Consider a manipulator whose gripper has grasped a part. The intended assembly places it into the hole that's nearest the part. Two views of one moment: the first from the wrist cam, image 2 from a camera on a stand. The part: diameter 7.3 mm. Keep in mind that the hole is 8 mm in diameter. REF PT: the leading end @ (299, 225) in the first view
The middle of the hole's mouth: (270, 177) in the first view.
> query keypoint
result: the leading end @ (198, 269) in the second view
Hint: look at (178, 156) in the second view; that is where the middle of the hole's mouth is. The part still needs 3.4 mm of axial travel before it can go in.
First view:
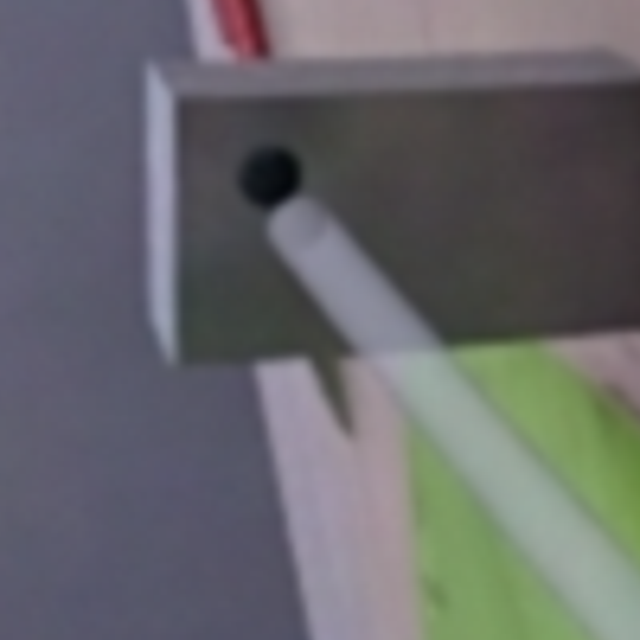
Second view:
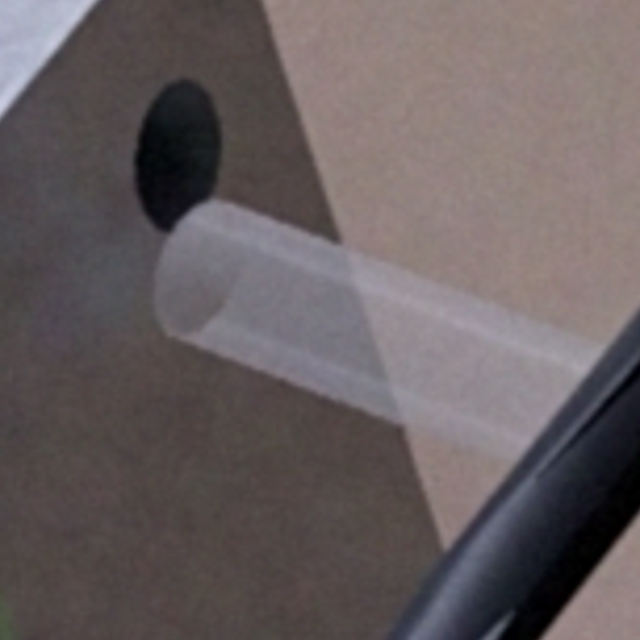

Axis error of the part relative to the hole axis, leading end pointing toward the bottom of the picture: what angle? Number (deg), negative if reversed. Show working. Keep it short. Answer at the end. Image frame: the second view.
Leading end at (198, 269)
10 mm back along its center line: (352, 327)
If it were straight, that would be at (363, 289)
The difference has a component of 39.0 px toward the bottom of the picture
At about 19.63 px/mm, that's 39.0 / 19.63 = 2.0 mm
Its rear end leans asin(2.0 / 10) = 12° that way, so its leading end points toward the top of the picture
=> -12
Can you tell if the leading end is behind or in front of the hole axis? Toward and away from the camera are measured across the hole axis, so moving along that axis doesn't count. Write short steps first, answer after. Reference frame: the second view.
The second view: leading end at (198, 269), hole at (178, 156)
The first view: leading end at (299, 225), hole at (270, 177)
Let g be the gap along the axis, d the offset away from the second view's camera, and s the offset downward in the second view
s ≈ 5.6 mm
In the second view it looks 1.7 mm out along the axis: 0.84 g + 0.55 d = 1.7
In the first view it looks -0.7 mm across the axis (right is positive): 0.97 d + 0.22 s = -0.7
Solving: g = 3.3 mm, d = -2.0 mm
=> in front
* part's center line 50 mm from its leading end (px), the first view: (471, 433)
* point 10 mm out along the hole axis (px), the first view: (286, 199)
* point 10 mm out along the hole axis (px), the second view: (341, 176)
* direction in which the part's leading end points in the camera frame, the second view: [-0.75, -0.29, 0.59]
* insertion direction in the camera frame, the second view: [-0.81, -0.10, 0.58]
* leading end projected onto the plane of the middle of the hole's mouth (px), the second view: (142, 261)
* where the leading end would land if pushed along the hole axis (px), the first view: (293, 217)
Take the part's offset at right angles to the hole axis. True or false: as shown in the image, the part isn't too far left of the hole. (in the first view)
True
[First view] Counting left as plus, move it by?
2.8 mm
